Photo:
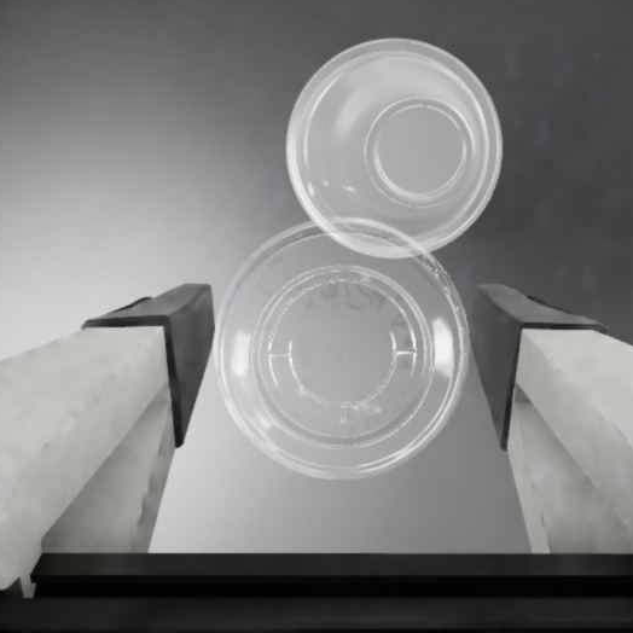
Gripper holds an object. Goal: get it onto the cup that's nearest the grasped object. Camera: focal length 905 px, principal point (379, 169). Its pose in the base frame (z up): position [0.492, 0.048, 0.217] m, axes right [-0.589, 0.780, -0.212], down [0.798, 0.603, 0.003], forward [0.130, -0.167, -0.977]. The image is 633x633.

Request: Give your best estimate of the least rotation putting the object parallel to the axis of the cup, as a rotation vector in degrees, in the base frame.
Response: [11, 10, 0]
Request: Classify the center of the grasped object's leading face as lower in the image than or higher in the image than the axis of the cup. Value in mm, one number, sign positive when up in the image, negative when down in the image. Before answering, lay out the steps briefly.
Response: Leading end at (342, 347), cup at (390, 148)
Gap along the axis ≈ 14.4 mm
Pushed straight on, it lands at (360, 333)
Its miss has a component of 185.8 px down in the image
Scale that way ≈ 5.01 px/mm
Offset = 185.8 / 5.01 = 37.1 mm
Answer: -37.1
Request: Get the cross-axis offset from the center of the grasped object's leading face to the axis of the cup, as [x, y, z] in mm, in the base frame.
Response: [-33.3, -17.4, 0.0]
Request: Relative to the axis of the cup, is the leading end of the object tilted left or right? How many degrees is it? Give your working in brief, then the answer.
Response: Leading end at (342, 347)
10 mm back along its center line: (341, 357)
If it were straight, that would be at (327, 358)
The difference has a component of 13.8 px right
At about 5.57 px/mm, that's 13.8 / 5.57 = 2.5 mm
Its back end leans asin(2.5 / 10) = 14° that way, so its leading end points left
Answer: Left, 14°
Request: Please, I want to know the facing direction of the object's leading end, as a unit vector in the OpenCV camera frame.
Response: [-0.04, 0.02, 1.00]
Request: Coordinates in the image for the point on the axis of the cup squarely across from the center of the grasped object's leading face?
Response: (374, 146)
